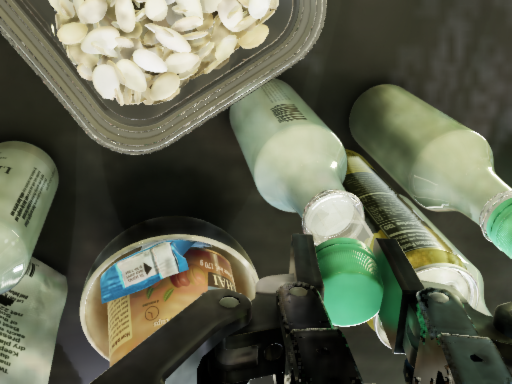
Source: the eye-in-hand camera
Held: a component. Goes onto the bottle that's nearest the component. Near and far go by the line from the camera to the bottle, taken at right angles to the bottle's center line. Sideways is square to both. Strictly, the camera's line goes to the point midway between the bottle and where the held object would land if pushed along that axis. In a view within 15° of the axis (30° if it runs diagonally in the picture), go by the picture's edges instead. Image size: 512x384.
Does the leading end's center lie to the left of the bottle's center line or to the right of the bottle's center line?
left
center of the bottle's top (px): x=347, y=242
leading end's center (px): x=340, y=265
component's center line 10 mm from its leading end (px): x=344, y=283
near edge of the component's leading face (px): x=325, y=240
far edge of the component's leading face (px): x=354, y=288
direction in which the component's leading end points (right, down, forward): [0.02, -0.50, 0.86]
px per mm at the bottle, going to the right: 2.6
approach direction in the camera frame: [-0.19, -0.46, 0.87]
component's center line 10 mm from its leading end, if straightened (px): x=350, y=282
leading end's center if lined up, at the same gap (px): x=359, y=260
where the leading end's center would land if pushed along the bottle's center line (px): x=329, y=247
